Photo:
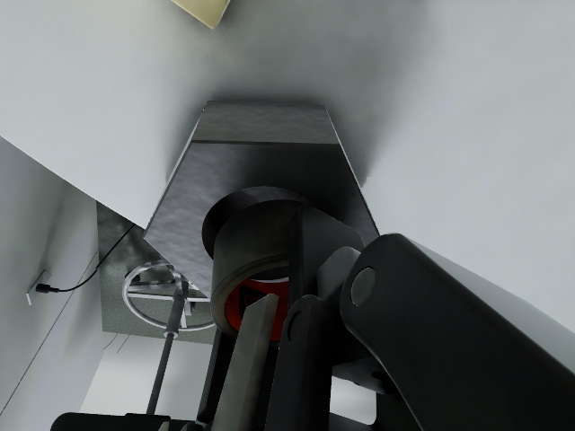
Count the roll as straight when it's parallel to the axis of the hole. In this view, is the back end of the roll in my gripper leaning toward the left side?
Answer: No
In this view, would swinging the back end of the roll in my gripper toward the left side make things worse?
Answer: No
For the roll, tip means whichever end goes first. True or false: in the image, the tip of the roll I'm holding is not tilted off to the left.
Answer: False
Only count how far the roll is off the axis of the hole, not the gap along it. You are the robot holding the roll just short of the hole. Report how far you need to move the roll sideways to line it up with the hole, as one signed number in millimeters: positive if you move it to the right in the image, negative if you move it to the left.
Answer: -4 mm
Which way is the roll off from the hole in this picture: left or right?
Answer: right
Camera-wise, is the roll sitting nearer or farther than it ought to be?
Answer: farther
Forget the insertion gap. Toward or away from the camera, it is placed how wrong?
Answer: Too far away from the camera
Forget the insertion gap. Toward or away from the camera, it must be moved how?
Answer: Toward the camera
